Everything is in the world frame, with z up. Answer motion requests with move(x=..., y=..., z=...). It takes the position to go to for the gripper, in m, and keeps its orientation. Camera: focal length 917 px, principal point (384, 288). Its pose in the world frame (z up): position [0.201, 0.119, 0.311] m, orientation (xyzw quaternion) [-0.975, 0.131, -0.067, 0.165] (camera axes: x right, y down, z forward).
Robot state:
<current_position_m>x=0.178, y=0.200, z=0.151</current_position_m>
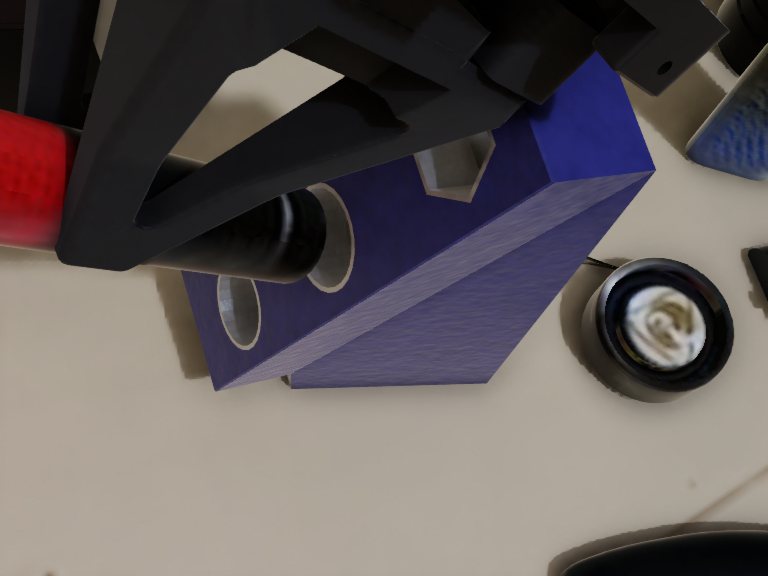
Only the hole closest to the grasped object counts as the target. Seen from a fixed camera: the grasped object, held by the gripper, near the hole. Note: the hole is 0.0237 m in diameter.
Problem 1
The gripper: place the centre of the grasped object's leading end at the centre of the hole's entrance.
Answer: move(x=0.185, y=0.200, z=0.146)
